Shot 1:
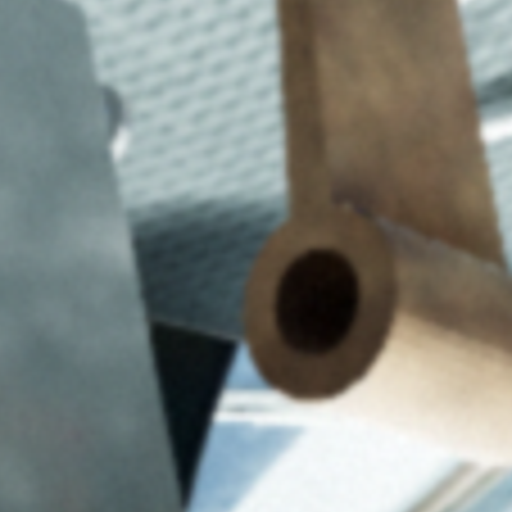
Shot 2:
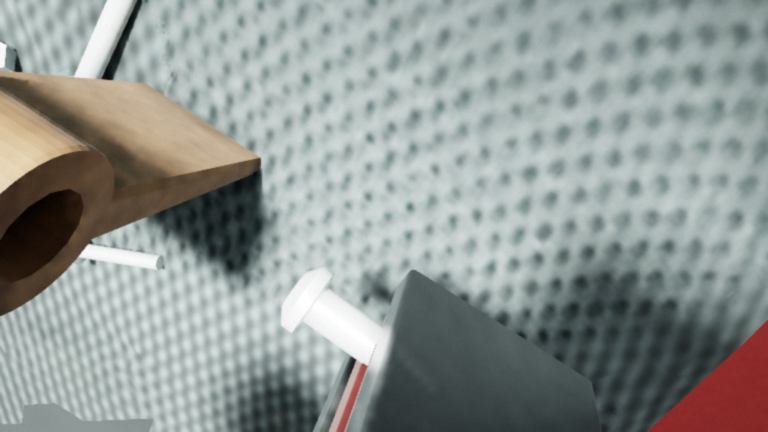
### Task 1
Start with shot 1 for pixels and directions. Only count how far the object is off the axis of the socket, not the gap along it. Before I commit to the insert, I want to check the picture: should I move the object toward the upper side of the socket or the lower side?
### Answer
Move it toward the lower side in the picture.
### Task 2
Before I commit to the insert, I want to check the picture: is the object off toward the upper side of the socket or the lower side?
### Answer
It's off toward the upper side in the picture.
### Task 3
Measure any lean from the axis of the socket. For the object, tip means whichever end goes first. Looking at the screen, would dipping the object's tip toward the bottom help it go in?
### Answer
No
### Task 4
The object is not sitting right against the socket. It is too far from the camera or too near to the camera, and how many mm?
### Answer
Too far from the camera, by 9.3 mm.
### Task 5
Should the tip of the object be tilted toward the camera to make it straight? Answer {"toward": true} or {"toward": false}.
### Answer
{"toward": true}
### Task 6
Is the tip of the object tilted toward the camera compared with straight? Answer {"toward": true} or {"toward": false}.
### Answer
{"toward": false}
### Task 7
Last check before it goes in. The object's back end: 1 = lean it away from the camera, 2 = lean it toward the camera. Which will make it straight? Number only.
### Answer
1
